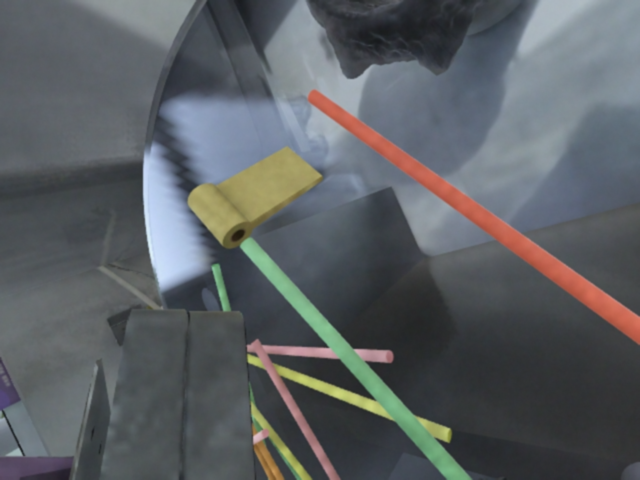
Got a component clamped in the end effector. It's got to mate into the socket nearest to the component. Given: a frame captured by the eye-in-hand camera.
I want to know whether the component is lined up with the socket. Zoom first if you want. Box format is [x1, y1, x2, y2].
[200, 190, 310, 300]
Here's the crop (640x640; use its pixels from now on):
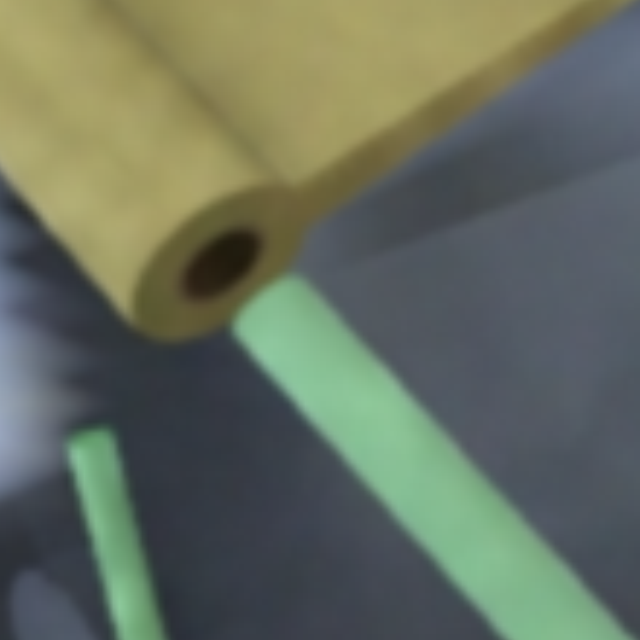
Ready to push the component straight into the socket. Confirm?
No. Swing the component's rear end 8° toward the viewer, pivoting on its leading end. Move the component 5 mm away from the viewer. Then slide it straight in.
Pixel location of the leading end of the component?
(268, 305)
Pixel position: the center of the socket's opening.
(222, 264)
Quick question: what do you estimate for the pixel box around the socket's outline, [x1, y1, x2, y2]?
[183, 230, 260, 297]
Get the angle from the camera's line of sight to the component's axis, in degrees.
69°
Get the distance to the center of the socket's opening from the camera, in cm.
13.3 cm
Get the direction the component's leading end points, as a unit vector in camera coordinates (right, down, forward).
[-0.68, -0.70, 0.21]
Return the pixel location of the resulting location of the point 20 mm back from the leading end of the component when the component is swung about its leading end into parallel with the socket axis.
(448, 506)
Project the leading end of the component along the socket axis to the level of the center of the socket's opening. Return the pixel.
(199, 229)
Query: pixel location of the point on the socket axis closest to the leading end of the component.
(288, 338)
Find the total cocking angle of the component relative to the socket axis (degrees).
8°
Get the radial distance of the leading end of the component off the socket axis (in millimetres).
5 mm
